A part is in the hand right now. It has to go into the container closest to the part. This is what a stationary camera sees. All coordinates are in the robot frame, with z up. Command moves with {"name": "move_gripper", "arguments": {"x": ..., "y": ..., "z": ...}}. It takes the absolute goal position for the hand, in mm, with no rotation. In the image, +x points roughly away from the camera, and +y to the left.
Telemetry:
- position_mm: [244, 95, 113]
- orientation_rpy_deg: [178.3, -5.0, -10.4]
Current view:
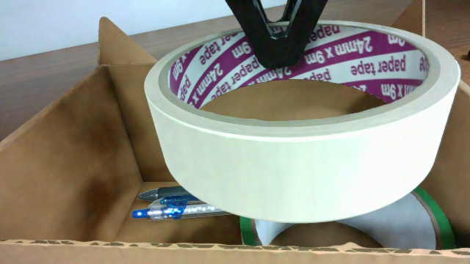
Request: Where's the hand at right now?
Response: [244, 95, 113]
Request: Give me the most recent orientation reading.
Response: [178.3, -5.0, -10.4]
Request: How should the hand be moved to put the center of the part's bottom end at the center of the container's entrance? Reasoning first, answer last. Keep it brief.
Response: Now at [244, 95, 113]
Move by [19, 16, -5]
x: 244 + 19 = 263
y: 95 + 16 = 111
z: 113 - 5 = 108
Answer: {"name": "move_gripper", "arguments": {"x": 263, "y": 111, "z": 108}}
